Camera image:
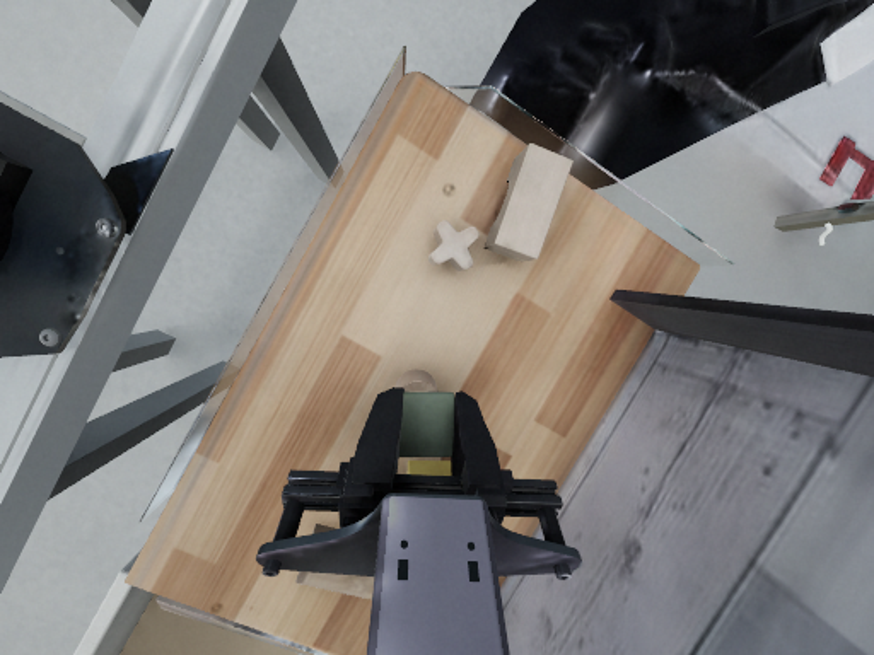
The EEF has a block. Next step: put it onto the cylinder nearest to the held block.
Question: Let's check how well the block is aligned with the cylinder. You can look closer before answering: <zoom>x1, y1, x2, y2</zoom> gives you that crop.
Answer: <zoom>340, 330, 520, 510</zoom>
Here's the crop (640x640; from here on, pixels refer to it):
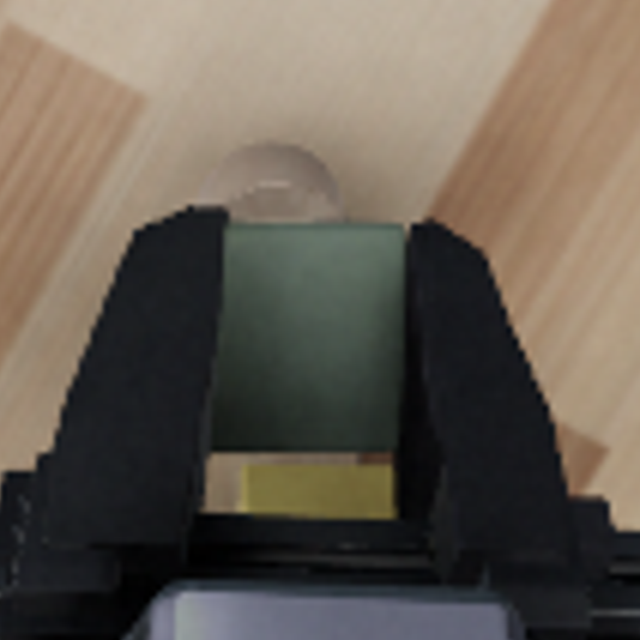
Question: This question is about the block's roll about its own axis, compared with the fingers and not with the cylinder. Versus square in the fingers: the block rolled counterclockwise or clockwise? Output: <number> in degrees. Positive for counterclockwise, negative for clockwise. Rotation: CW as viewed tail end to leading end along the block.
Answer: 2
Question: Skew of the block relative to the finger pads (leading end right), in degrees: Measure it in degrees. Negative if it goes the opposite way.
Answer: 0
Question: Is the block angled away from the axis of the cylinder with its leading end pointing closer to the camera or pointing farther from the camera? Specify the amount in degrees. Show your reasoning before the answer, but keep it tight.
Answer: If it were straight, the block would be seen about 22° from end-on
It's seen about 6° from end-on
Its tail end leans 22 - 6 = 16° closer to the camera, so its leading end points farther from the camera
Answer: 16 deg farther
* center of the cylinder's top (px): (276, 264)
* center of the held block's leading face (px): (290, 318)
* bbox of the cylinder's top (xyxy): [193, 184, 358, 343]
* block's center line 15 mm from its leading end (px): (296, 329)
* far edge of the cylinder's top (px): (288, 342)
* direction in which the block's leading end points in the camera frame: [-0.09, 0.16, 0.98]
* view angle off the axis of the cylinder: 20 deg
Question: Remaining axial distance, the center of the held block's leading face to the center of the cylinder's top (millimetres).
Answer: Hard to tell from this far: probably 15 to 38 mm. A closer look would settle it.
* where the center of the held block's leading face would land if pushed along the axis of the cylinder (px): (278, 246)
